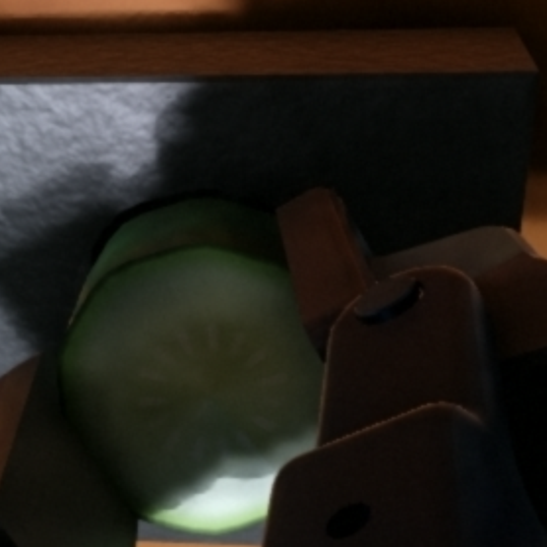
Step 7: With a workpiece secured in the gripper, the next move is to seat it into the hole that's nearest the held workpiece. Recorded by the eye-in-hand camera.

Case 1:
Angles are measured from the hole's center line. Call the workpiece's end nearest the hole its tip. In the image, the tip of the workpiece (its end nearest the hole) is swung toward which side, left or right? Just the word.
left
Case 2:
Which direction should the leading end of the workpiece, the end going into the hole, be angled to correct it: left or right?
right
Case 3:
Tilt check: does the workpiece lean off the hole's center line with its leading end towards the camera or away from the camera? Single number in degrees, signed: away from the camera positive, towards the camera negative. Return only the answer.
10.1
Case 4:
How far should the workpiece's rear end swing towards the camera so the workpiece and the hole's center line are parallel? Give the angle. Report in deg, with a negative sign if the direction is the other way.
-10.1
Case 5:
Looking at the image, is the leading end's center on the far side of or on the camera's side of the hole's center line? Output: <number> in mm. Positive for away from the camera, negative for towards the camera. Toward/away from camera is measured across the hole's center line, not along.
-2.9
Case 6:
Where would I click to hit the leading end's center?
(212, 332)
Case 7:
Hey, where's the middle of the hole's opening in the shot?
(215, 325)
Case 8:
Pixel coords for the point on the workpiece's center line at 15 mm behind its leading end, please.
(211, 378)
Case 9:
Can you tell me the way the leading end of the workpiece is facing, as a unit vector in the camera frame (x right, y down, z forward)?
[0.03, -0.35, 0.94]
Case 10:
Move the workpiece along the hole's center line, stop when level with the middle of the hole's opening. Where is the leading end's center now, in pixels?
(217, 307)
